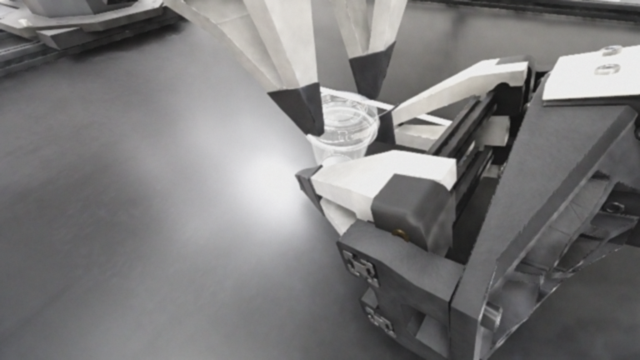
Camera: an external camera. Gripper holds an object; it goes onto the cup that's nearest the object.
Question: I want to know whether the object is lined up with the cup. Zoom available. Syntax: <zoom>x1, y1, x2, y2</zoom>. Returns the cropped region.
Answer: <zoom>270, 40, 400, 170</zoom>
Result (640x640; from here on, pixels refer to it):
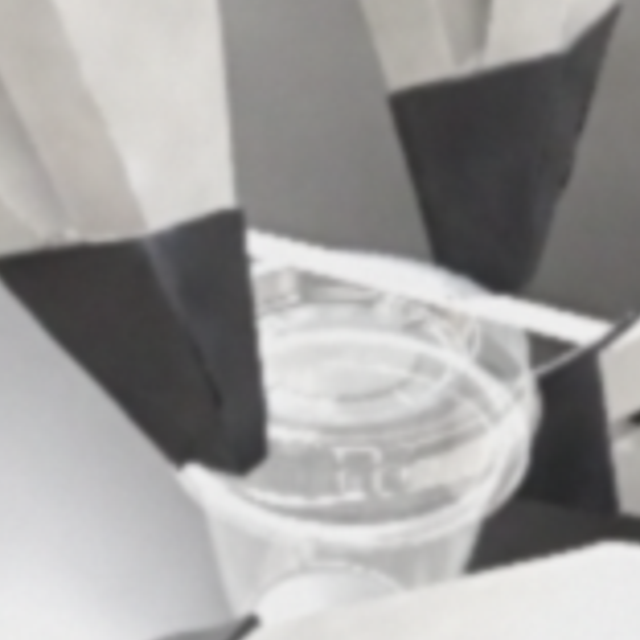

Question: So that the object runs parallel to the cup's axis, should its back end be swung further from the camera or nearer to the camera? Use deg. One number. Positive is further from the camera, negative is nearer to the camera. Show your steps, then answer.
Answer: If it were straight, the object would be seen about 57° from end-on
It's seen about 58° from end-on
Its back end leans 58 - 57 = 1° further from the camera, so its lower end points nearer to the camera
Answer: -1

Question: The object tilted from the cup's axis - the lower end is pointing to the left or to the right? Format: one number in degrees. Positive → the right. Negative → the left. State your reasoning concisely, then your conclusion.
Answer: Lower end at (337, 389)
10 mm back along its center line: (341, 313)
If it were straight, that would be at (341, 314)
The difference has a component of 0.5 px to the right
At about 8.77 px/mm, that's 0.5 / 8.77 = 0.1 mm
Its back end leans asin(0.1 / 10) = 1° that way, so its lower end points to the left
Answer: -1
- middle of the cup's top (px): (347, 423)
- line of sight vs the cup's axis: 55°
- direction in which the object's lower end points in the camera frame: [0.01, 0.69, 0.72]
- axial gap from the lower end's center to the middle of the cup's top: 3.4 mm
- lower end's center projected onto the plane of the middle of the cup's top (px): (336, 413)
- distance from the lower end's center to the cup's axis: 2.4 mm
